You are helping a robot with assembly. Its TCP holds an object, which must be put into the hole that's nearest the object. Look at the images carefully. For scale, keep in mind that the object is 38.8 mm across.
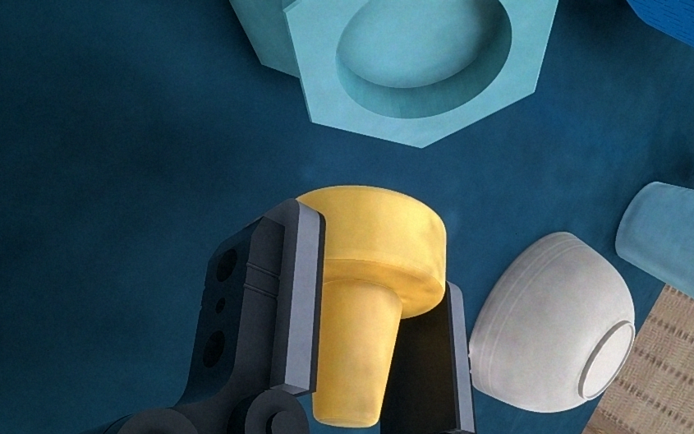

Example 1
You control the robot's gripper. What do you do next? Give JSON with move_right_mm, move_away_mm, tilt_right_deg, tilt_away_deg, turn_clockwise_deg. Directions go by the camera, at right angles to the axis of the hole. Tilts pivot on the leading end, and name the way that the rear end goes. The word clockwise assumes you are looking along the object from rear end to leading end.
{"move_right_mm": 20.6, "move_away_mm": -15.1, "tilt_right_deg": 11, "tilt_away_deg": -1, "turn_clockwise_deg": 0}
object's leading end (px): x=363, y=227
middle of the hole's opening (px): x=423, y=57
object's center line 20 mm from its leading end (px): x=355, y=306
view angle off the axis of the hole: 44 degrees
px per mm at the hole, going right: 4.2
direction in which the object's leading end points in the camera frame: [0.07, -0.91, 0.41]
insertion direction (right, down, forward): [-0.12, -0.88, 0.45]
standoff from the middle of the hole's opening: 34.1 mm
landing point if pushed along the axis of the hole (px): x=349, y=116
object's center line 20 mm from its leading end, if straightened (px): x=373, y=304
